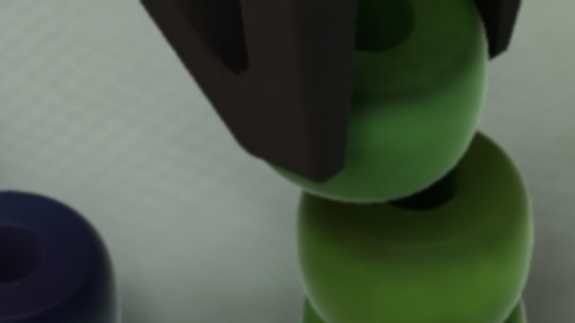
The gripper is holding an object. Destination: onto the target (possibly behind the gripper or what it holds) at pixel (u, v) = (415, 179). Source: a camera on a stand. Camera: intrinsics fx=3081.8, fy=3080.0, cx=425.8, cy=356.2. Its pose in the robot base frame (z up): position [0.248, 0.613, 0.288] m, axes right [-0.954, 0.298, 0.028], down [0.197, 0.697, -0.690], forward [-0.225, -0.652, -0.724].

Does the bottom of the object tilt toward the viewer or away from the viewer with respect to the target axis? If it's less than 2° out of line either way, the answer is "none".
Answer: away
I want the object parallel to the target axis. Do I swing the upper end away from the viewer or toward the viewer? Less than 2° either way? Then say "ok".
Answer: away
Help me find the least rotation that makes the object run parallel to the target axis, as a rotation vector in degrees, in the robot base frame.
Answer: [7, 1, 0]
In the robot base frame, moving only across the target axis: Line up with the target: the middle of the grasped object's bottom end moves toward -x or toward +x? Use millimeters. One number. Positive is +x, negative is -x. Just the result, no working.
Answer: -7
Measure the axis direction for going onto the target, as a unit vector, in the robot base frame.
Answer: [0.00, 0.00, -1.00]
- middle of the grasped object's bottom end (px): (356,126)
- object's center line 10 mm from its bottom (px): (362,68)
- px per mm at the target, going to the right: 8.4
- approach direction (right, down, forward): [-0.03, 0.69, 0.72]
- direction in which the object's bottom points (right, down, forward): [-0.08, 0.60, 0.79]
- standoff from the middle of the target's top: 9 mm
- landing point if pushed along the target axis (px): (355,179)
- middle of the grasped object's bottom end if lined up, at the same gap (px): (417,125)
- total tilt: 7.1°
